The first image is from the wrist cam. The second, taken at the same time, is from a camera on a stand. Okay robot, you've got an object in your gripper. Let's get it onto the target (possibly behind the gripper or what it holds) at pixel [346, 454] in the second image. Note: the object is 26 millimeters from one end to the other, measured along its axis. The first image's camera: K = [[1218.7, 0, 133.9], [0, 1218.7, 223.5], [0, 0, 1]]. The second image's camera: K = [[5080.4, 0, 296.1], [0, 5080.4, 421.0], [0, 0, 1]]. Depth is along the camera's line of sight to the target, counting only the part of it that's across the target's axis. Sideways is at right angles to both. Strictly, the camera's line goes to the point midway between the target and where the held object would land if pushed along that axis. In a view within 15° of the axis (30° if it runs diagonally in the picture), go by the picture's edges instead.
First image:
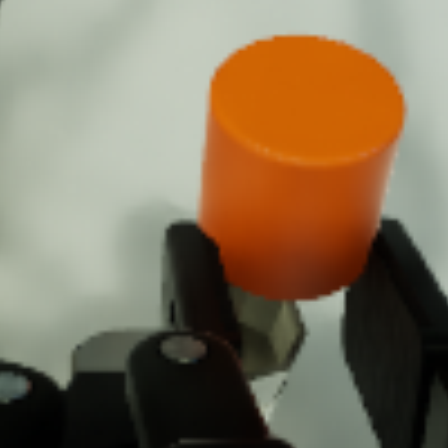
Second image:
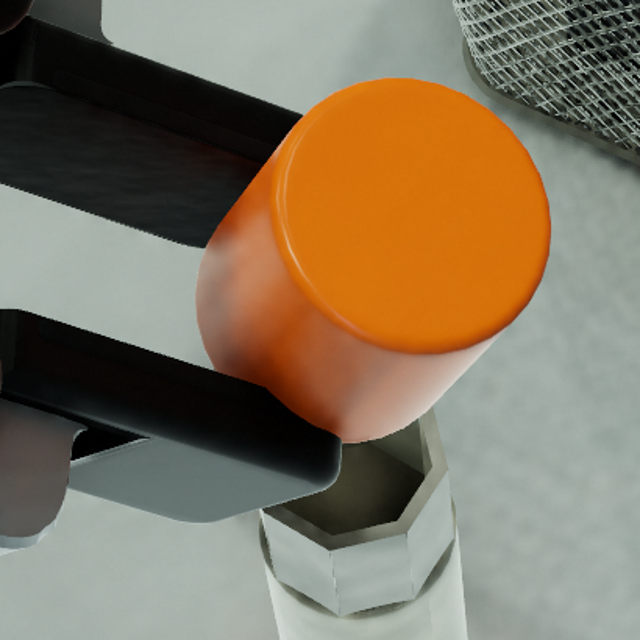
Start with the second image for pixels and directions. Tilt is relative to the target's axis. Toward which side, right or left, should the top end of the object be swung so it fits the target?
left

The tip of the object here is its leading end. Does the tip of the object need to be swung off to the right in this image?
Yes.

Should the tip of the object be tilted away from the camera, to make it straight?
No
